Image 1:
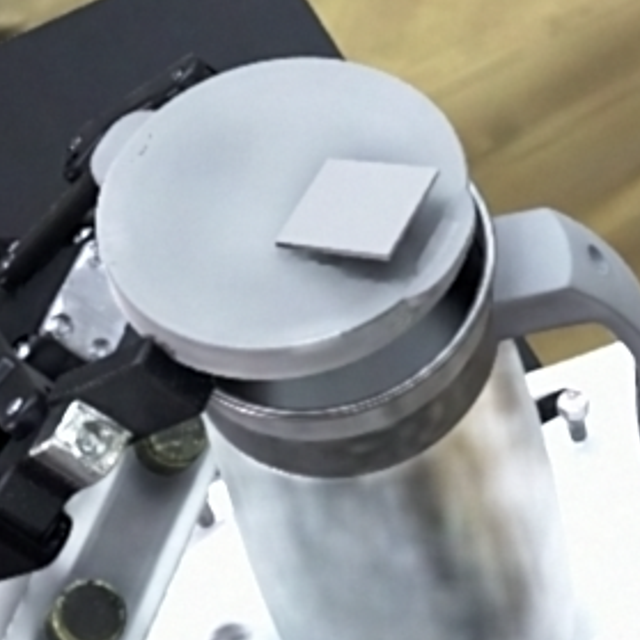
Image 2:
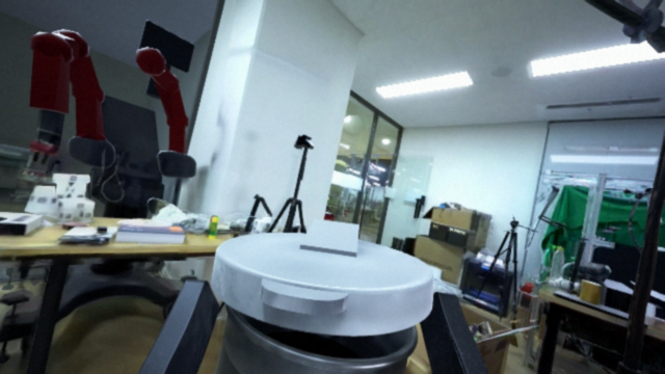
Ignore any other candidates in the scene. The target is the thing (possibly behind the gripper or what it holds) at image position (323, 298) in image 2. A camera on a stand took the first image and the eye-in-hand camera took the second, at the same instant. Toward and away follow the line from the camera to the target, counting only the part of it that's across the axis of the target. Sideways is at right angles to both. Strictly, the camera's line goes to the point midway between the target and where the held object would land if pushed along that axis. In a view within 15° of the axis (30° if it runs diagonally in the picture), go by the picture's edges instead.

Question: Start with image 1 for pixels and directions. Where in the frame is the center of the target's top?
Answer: (323,261)

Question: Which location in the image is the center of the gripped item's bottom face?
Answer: (290,226)

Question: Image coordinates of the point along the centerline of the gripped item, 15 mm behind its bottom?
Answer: (281,187)

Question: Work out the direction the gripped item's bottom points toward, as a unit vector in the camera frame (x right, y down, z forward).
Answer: [0.02, 0.70, 0.72]

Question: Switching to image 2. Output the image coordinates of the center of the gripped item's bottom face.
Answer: (323,280)

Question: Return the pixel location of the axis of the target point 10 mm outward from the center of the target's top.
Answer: (327,276)

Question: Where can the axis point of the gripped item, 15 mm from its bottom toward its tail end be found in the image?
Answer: (327,245)

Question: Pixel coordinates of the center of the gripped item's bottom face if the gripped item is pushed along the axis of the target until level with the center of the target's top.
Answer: (318,304)

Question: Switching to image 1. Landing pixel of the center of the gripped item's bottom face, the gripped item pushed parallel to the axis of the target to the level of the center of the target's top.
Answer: (298,249)

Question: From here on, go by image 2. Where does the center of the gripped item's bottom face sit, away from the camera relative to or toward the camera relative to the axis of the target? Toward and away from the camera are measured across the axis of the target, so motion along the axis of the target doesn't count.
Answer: toward

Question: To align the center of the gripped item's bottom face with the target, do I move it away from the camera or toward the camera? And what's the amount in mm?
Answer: 7 mm away

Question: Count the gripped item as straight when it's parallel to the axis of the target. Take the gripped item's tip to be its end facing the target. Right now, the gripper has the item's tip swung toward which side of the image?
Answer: Right

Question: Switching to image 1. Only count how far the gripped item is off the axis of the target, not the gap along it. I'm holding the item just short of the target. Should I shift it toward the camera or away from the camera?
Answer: I should shift it toward the camera.

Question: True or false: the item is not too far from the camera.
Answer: False

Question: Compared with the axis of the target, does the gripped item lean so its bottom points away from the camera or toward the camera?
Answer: toward

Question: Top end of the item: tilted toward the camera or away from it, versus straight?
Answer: Away
